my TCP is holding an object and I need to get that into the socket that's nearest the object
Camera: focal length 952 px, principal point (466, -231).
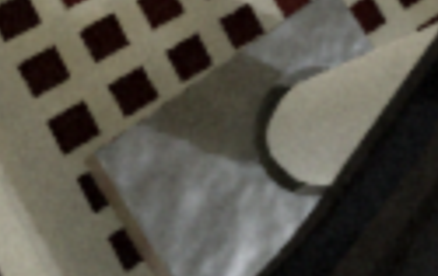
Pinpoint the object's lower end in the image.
(303, 133)

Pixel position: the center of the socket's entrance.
(315, 129)

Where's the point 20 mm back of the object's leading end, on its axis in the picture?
(329, 127)

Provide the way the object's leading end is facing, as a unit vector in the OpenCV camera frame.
[-0.38, 0.38, 0.84]

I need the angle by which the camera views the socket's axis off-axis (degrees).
14

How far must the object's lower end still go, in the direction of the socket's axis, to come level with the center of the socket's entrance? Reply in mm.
Can't tell exactly from nearly end-on: about 0 to 17 mm. A side view would help.

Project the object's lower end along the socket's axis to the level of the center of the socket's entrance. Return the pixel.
(300, 134)
